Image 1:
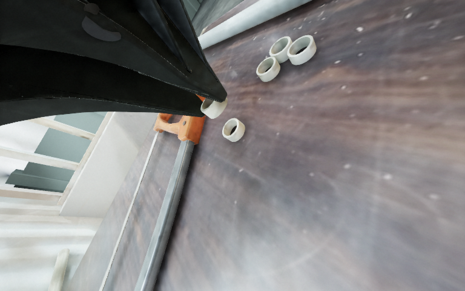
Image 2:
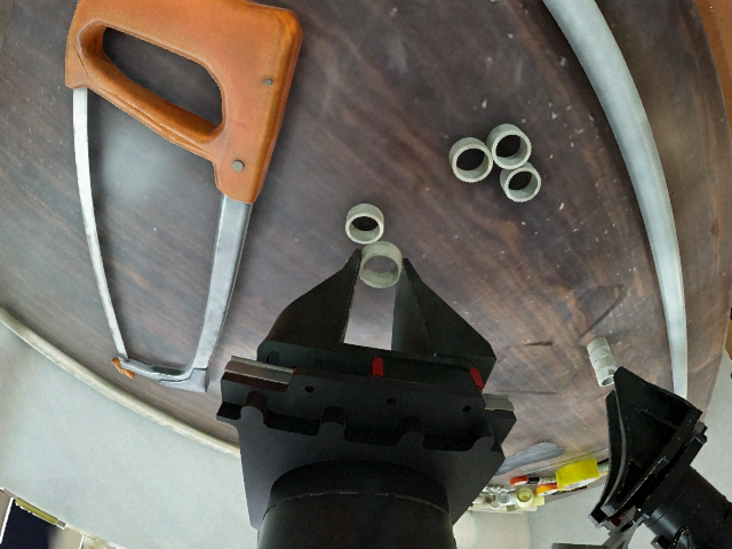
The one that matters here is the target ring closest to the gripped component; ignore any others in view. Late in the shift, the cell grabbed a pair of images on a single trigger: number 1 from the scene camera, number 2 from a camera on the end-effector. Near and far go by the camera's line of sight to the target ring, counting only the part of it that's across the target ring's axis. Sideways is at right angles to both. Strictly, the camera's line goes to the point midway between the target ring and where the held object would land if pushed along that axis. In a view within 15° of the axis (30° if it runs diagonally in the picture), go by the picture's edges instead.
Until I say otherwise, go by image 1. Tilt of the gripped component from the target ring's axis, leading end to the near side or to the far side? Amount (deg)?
near side, 6.2°

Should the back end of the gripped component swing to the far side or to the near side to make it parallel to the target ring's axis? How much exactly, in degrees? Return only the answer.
near side, 6.2°

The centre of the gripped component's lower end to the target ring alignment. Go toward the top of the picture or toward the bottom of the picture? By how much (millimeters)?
down, 8.0 mm

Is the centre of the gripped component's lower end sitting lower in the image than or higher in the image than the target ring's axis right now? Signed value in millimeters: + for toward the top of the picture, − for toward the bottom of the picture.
8.0

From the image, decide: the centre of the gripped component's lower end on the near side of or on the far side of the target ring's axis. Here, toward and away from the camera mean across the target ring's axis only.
near side

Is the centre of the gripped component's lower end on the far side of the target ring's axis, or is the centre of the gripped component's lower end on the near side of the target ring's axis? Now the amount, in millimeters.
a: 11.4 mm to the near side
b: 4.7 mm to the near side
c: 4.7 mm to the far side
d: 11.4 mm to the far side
b
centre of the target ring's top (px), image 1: (230, 127)
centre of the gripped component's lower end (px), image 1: (218, 108)
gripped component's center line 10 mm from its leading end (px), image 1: (209, 100)
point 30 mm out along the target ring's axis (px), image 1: (206, 111)
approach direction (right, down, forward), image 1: [0.65, 0.37, 0.67]
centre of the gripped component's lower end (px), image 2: (380, 259)
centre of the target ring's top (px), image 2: (364, 229)
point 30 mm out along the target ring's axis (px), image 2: (361, 264)
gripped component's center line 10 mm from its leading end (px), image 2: (380, 270)
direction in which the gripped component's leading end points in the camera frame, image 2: [0.05, -0.59, 0.81]
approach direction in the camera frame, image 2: [0.04, -0.68, 0.73]
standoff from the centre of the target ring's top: 25.1 mm
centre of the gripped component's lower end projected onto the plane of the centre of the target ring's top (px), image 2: (381, 229)
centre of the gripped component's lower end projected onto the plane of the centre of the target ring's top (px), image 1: (237, 122)

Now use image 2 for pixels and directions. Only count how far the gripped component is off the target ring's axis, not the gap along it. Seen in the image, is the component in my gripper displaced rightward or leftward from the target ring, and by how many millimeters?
Rightward, 9.3 mm

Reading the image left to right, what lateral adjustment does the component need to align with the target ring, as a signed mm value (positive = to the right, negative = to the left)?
-9.3 mm
